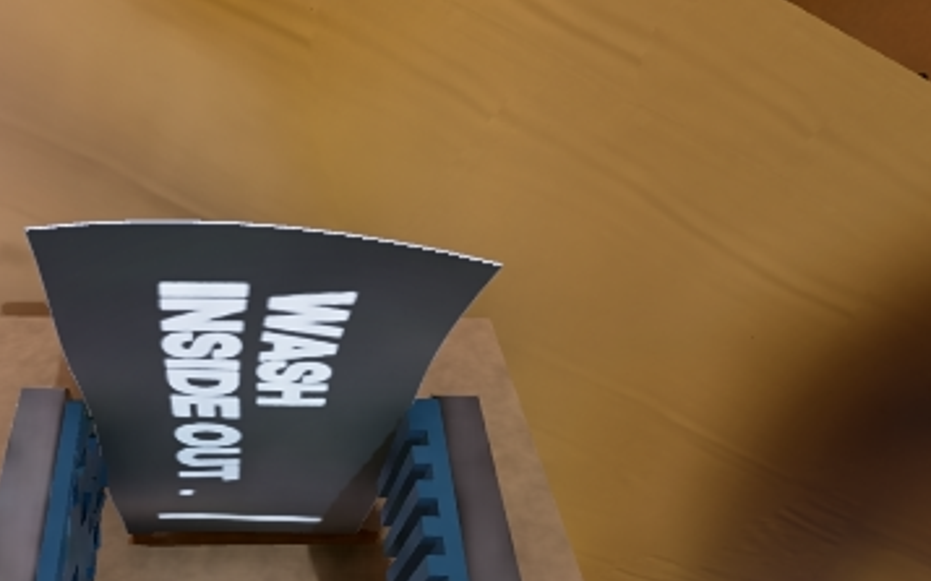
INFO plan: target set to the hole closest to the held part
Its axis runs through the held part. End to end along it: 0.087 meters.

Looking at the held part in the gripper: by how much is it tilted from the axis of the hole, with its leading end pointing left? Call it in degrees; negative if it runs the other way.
+1

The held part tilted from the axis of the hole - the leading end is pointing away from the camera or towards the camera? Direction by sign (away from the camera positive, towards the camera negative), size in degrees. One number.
+12

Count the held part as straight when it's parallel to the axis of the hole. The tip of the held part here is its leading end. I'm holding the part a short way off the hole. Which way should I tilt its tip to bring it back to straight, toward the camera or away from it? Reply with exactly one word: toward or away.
toward

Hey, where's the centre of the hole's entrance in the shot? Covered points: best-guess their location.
[255, 532]

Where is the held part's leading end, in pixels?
[242, 532]

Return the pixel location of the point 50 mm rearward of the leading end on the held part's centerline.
[248, 414]

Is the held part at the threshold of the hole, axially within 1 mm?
Yes

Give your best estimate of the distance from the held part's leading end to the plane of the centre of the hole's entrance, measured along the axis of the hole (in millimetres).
0 mm

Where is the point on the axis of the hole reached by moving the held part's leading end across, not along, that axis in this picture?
[255, 532]

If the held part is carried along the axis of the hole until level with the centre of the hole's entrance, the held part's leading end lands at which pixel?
[242, 532]
